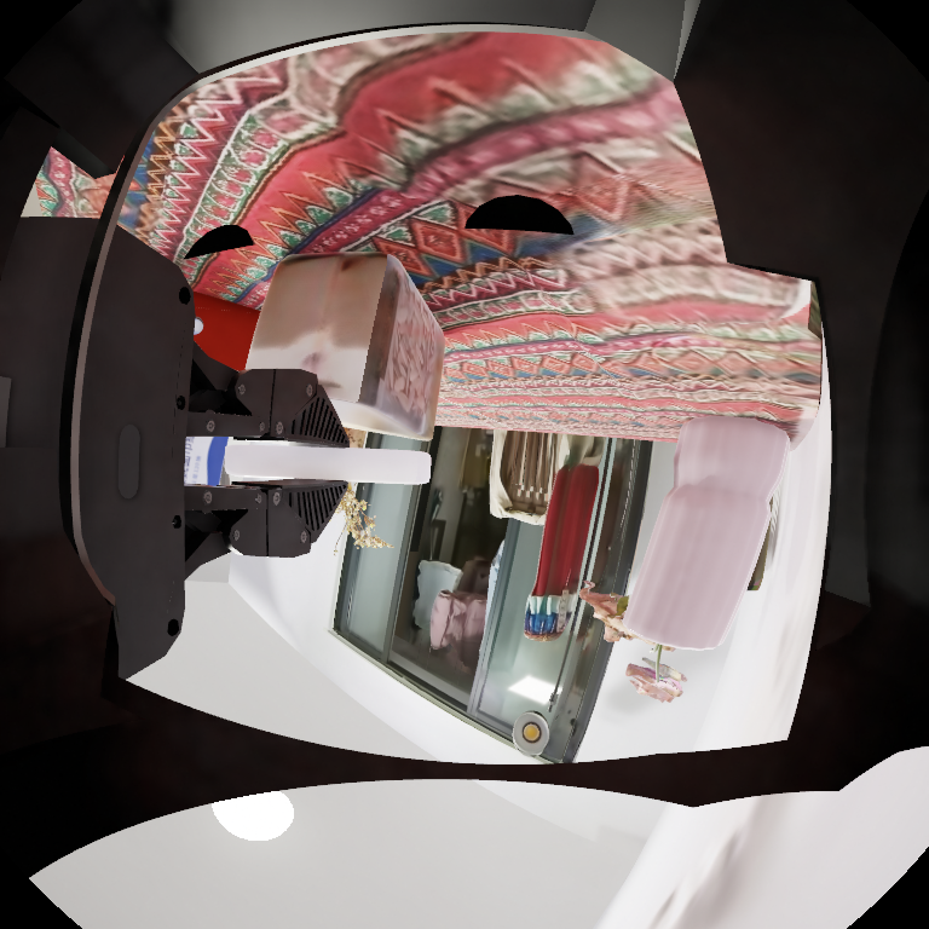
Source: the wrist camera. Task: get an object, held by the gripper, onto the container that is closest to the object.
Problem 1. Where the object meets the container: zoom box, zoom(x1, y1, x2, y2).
zoom(130, 200, 570, 640)
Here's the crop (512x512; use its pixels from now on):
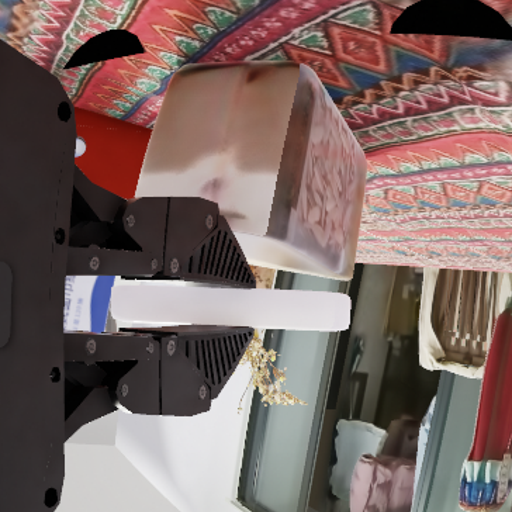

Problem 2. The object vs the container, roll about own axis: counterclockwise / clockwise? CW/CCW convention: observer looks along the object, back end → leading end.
clockwise

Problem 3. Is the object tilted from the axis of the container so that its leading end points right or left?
left

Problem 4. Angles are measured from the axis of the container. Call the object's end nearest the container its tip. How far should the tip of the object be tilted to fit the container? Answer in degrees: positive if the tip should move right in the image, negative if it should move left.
+10°

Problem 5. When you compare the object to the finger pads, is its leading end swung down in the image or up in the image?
up

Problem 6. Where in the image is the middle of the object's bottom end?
(239, 294)

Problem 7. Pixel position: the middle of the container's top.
(252, 252)

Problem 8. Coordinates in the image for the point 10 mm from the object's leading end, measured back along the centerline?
(238, 310)

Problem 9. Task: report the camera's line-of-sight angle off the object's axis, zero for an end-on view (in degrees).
87

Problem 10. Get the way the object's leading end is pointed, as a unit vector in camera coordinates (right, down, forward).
[0.03, -1.00, 0.03]

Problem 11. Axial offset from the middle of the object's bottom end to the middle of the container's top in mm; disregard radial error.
29 mm

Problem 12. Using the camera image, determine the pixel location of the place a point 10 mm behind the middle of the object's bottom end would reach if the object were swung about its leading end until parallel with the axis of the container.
(235, 310)

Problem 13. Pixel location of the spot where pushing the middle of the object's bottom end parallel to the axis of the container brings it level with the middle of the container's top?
(249, 247)
